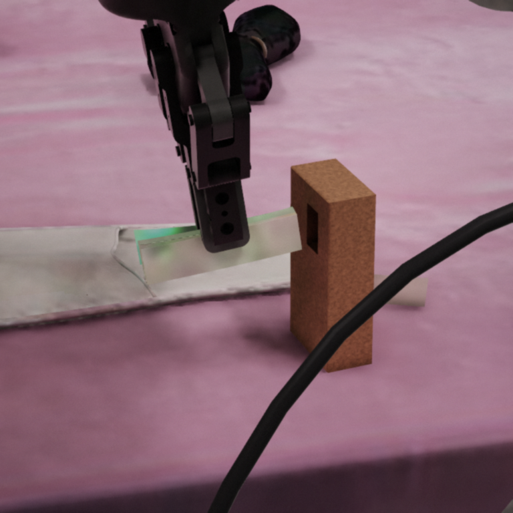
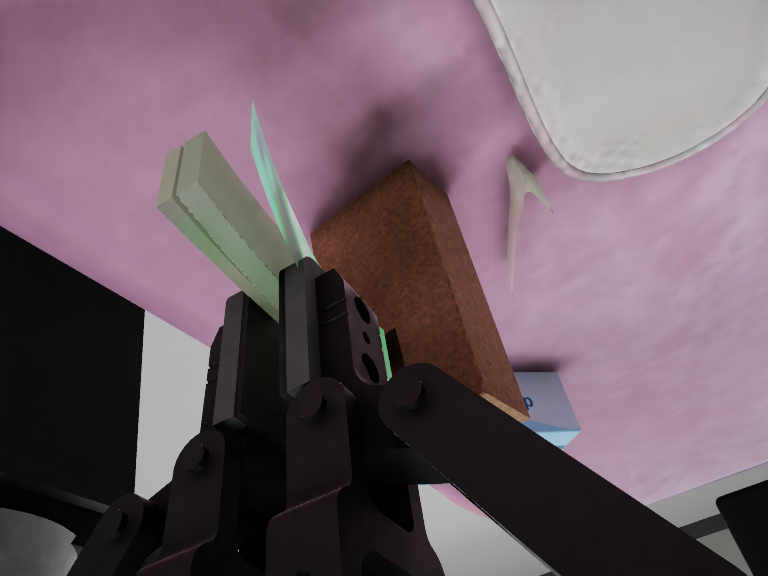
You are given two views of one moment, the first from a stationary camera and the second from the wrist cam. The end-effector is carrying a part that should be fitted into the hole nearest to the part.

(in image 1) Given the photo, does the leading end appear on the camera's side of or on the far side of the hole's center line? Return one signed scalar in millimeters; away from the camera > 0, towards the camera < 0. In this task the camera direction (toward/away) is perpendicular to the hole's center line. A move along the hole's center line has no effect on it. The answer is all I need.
+0.7
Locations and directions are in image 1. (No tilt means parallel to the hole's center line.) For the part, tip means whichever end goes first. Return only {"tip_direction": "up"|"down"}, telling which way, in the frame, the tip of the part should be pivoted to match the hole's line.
{"tip_direction": "down"}
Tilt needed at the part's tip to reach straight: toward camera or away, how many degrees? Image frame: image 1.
Away, 13.1°
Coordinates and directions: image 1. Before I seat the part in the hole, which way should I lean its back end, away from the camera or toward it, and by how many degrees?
Toward the camera, by 13.1 degrees.
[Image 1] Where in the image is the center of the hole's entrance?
(312, 228)
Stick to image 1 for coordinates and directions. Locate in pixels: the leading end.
(297, 227)
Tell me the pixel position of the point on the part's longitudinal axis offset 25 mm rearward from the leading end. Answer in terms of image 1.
(246, 239)
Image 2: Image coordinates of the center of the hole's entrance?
(385, 369)
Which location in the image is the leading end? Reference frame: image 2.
(373, 362)
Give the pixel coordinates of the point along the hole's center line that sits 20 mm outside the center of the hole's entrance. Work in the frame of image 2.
(338, 345)
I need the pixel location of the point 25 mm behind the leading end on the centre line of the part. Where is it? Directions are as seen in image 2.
(323, 310)
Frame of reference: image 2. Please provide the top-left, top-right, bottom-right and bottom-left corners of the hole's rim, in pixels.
(361, 348), (395, 327), (411, 392), (374, 413)
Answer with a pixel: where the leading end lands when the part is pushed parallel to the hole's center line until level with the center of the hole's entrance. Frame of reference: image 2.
(389, 370)
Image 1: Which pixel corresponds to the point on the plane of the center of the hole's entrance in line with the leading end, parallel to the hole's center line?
(311, 225)
